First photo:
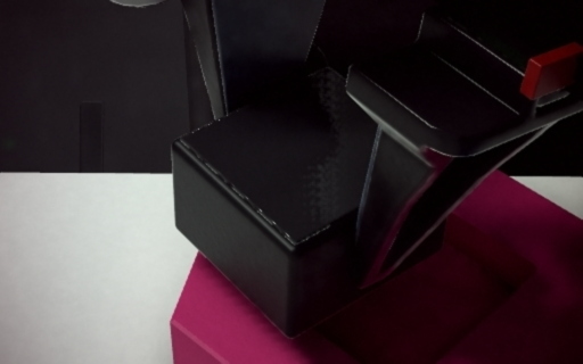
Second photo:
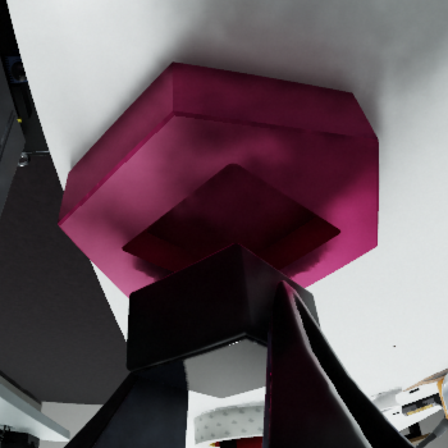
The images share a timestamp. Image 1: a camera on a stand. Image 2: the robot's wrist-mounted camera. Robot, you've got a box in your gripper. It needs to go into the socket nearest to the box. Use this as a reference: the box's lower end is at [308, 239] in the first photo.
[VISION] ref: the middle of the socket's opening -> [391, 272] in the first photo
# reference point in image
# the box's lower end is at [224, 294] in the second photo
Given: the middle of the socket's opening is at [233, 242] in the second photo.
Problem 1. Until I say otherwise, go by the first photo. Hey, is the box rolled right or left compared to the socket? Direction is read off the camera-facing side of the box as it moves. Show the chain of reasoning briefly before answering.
Across its leading end, its midline runs from [228, 283] to [382, 198]
Matched to the socket, that would run from [237, 291] to [372, 191]
So it's rolled about 8° left
Answer: Left
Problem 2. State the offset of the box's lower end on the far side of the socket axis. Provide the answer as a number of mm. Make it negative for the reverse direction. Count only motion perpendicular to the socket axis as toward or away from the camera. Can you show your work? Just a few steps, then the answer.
The first photo: leading end at [308, 239], socket at [391, 272]
The second photo: leading end at [224, 294], socket at [233, 242]
Let g be the gap along the axis, d the offset away from the first photo's camera, and s the offset to the right in the first photo
s ≈ -21.6 mm
In the first photo it looks 6.1 mm out along the axis: 0.67 g + 0.74 d + 0.04 s = 6.1
In the second photo it looks 18.4 mm out along the axis: 0.83 g - 0.11 d - 0.55 s = 18.4
Solving: g = 8.1 mm, d = 2.1 mm
Answer: 2.1
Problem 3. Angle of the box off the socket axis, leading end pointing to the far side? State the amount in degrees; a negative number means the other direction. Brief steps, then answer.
If it were straight, the box would be seen about 43° from end-on
It's seen about 44° from end-on
Its rear end leans 44 - 43 = 1° to the far side, so its leading end points to the near side
Answer: -1
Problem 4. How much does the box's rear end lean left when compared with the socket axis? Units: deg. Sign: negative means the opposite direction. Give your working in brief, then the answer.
Leading end at [308, 239]
30 mm back along its center line: [312, 150]
If it were straight, that would be at [310, 152]
The difference has a component of 2.2 px right
At about 4.23 px/mm, that's 2.2 / 4.23 = 0.5 mm
Its rear end leans asin(0.5 / 30) = 1° that way, so its leading end points left
Answer: -1
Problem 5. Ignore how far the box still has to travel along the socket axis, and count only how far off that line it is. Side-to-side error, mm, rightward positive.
-21.6 mm
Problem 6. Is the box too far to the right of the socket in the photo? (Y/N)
N
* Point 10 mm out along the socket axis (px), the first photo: [394, 245]
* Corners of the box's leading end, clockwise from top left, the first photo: [172, 228], [323, 149], [445, 251], [290, 344]
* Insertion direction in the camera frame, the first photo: [-0.01, 0.72, 0.69]
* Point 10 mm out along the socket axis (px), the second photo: [237, 268]
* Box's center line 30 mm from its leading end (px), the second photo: [231, 372]
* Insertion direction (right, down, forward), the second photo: [-0.07, -0.65, 0.76]
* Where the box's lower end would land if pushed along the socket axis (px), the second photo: [222, 275]
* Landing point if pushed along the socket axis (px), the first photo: [307, 261]
